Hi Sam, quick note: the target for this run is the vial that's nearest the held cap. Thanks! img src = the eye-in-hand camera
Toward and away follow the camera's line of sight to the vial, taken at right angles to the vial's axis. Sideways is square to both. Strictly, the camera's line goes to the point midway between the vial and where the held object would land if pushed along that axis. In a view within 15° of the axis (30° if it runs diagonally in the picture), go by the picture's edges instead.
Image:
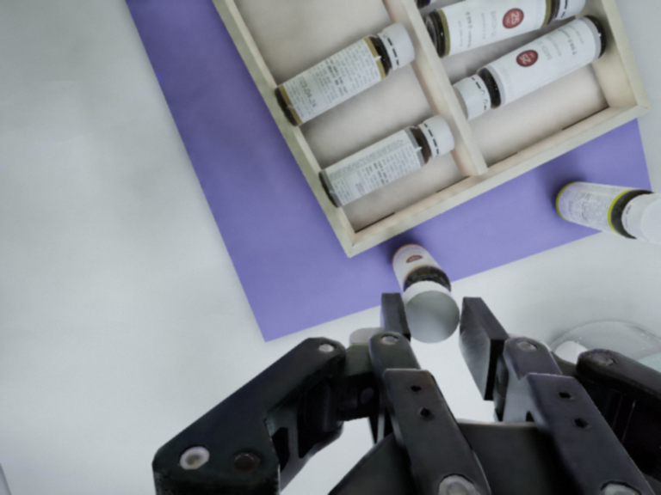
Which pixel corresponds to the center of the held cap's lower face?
[425, 305]
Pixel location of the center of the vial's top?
[430, 295]
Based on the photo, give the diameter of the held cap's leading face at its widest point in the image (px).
52 px
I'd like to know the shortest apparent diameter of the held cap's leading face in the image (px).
49 px
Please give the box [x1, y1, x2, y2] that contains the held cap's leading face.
[399, 280, 451, 329]
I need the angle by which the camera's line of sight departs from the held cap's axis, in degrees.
21°
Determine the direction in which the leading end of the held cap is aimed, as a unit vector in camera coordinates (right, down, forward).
[0.07, -0.20, 0.98]
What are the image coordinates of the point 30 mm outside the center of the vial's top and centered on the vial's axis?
[444, 318]
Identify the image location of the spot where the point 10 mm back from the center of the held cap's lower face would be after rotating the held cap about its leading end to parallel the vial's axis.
[430, 314]
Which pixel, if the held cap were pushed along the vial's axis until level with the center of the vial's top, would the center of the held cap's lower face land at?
[413, 280]
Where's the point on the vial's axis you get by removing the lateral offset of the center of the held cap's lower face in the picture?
[447, 322]
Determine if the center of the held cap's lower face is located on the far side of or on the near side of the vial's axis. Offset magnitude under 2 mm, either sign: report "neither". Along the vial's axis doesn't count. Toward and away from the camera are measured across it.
near side
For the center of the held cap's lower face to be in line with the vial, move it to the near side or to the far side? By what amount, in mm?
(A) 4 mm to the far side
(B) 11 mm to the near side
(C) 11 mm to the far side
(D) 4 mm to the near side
C
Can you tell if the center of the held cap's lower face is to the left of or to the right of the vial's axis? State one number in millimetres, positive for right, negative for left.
-4
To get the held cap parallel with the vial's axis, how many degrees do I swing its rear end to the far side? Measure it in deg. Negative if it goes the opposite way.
1
